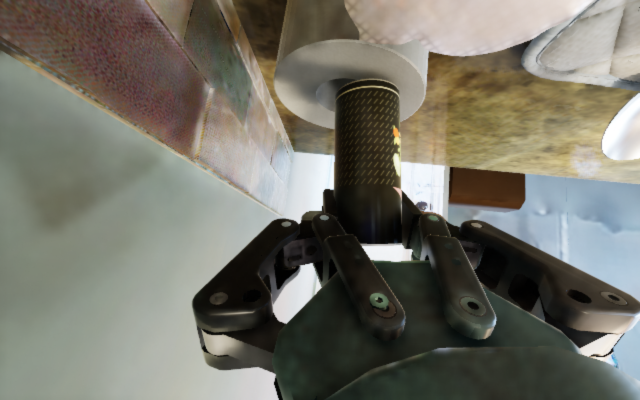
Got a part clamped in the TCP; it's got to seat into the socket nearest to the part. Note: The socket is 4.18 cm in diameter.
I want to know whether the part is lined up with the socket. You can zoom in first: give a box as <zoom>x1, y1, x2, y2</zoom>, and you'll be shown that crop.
<zoom>210, 0, 510, 300</zoom>
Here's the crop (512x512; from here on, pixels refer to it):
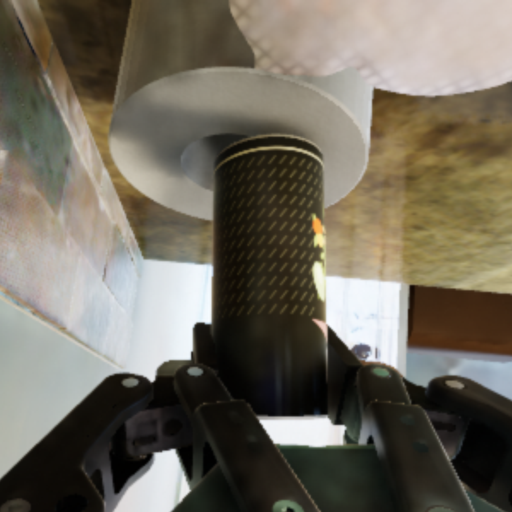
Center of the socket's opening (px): [233, 168]
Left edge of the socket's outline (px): [180, 164]
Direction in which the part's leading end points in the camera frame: [0.01, -0.99, 0.11]
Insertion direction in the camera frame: [0.13, -0.98, 0.17]
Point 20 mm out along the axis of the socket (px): [227, 215]
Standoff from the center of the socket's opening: 2.9 mm
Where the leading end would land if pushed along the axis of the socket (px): [267, 156]
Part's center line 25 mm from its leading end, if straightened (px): [260, 227]

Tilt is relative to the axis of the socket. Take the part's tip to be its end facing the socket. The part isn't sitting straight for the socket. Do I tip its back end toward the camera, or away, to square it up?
Toward

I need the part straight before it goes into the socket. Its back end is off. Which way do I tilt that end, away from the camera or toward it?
Toward the camera.

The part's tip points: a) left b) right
a

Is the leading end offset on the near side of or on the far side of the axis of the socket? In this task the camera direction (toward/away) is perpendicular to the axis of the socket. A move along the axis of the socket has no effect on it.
Near side

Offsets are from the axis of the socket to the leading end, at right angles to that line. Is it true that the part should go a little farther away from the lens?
Yes
